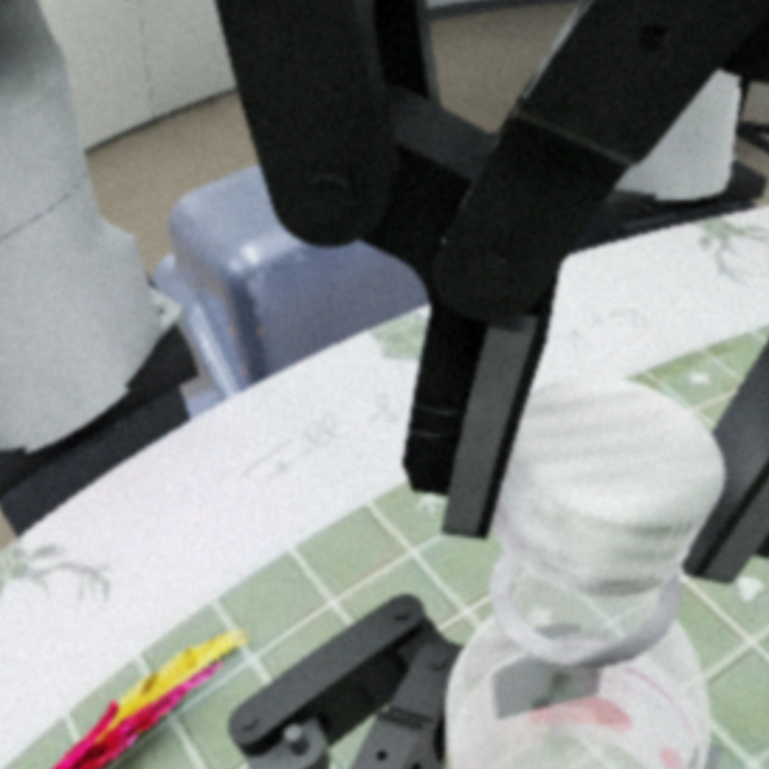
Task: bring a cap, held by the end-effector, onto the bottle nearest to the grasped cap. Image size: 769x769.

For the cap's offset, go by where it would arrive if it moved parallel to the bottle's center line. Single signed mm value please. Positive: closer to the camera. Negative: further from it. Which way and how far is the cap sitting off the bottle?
3.0
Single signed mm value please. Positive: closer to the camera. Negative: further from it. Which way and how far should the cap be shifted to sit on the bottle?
-3.0
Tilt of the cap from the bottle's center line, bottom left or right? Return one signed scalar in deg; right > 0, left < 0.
-12
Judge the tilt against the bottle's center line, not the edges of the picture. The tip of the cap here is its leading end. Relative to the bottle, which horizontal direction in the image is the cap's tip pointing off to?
Left
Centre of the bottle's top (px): (586, 584)
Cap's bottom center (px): (590, 517)
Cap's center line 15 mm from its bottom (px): (621, 445)
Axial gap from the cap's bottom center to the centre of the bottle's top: 19.8 mm
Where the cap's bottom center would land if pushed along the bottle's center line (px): (583, 597)
